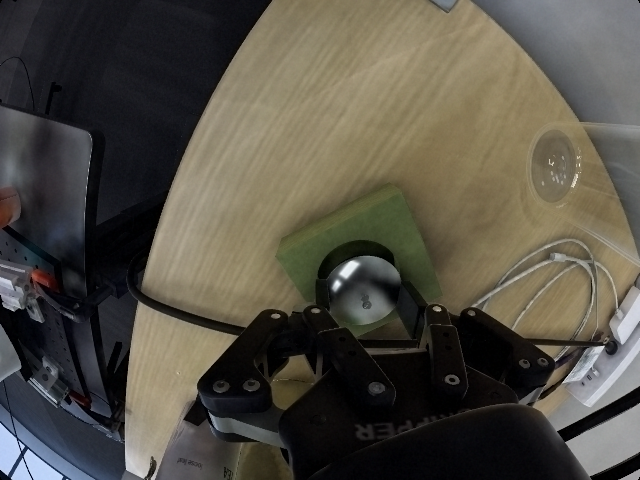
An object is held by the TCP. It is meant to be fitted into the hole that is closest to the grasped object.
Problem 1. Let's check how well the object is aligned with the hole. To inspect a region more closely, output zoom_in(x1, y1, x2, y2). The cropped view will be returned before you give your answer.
zoom_in(300, 180, 480, 360)
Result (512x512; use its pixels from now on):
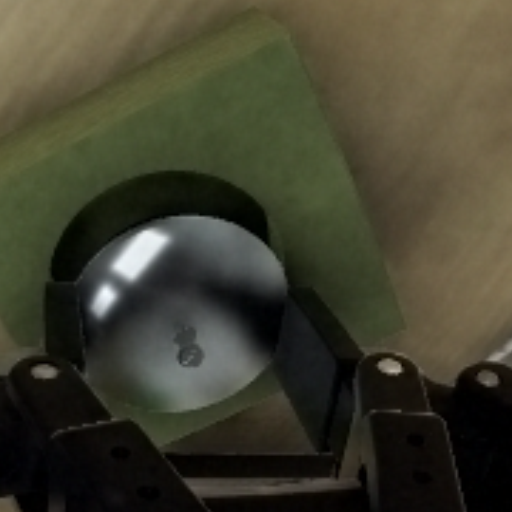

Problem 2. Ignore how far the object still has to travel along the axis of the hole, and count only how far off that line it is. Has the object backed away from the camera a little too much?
Yes

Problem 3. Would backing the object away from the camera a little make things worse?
Yes

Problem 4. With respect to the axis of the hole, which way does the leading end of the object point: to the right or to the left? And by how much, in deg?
Left, 1 deg
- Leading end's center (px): [174, 304]
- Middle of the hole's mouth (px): [168, 282]
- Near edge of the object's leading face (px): [150, 216]
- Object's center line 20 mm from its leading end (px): [189, 351]
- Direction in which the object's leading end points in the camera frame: [-0.02, -0.34, 0.94]
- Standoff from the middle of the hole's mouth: 2.0 mm
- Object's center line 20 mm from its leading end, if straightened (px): [187, 353]
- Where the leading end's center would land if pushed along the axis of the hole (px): [173, 299]
